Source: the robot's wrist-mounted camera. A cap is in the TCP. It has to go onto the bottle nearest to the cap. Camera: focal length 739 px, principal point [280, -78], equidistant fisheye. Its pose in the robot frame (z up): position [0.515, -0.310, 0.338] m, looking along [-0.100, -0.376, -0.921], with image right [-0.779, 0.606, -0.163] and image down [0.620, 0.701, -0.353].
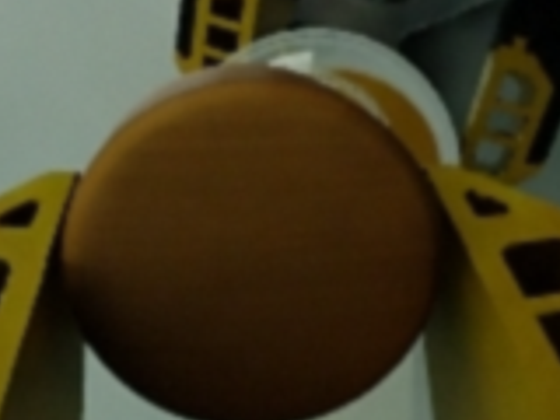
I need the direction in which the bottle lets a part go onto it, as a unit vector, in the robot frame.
[0.00, 0.00, -1.00]

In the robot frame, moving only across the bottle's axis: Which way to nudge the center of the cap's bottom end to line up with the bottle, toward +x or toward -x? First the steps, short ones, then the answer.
Move to the right ≈ 4.8 mm, along [-0.79, 0.61, 0.00]
Move toward the bottom of the picture ≈ -8.5 mm, along [0.61, 0.79, 0.00]
x: 4.8 × -0.79 + -8.5 × 0.61 = -9.0 mm
Answer: -x

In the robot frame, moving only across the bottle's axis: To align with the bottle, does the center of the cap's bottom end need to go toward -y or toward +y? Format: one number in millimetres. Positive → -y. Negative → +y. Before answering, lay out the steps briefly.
Move to the right ≈ 4.8 mm, along [-0.79, 0.61, 0.00]
Move toward the bottom of the picture ≈ -8.5 mm, along [0.61, 0.79, 0.00]
y: 4.8 × 0.61 + -8.5 × 0.79 = -3.8 mm
Answer: 3.8

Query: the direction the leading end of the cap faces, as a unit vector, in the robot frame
[0.04, -0.36, -0.93]

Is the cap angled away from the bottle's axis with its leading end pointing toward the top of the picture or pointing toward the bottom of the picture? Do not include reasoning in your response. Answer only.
Up

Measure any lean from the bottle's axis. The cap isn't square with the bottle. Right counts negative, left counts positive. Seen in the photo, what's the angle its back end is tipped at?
-15°

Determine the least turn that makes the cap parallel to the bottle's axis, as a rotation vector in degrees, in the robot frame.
[21, 3, 0]

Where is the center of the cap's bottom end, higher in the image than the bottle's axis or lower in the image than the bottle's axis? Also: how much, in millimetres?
8.5 mm lower

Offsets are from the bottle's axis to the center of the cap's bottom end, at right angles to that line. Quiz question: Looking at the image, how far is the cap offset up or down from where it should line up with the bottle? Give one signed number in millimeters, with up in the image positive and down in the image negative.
-8.5 mm

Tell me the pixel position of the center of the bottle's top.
[285, 164]

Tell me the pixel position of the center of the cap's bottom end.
[245, 215]

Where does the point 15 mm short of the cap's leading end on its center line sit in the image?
[251, 245]

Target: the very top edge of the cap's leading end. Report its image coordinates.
[248, 62]

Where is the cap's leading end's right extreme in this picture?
[397, 202]

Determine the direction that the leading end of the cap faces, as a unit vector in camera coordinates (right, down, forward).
[-0.10, 0.10, 0.99]

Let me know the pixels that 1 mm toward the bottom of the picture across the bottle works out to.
5.7

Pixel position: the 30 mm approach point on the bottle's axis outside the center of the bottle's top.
[250, 156]

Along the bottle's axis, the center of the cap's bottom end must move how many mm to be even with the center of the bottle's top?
Unclear when looking along the axis: about 1 to 15 mm. A look from the side would settle it.

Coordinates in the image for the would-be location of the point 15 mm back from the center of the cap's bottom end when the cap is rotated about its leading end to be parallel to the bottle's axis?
[222, 217]

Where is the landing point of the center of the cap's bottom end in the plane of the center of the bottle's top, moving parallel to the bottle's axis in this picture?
[258, 213]
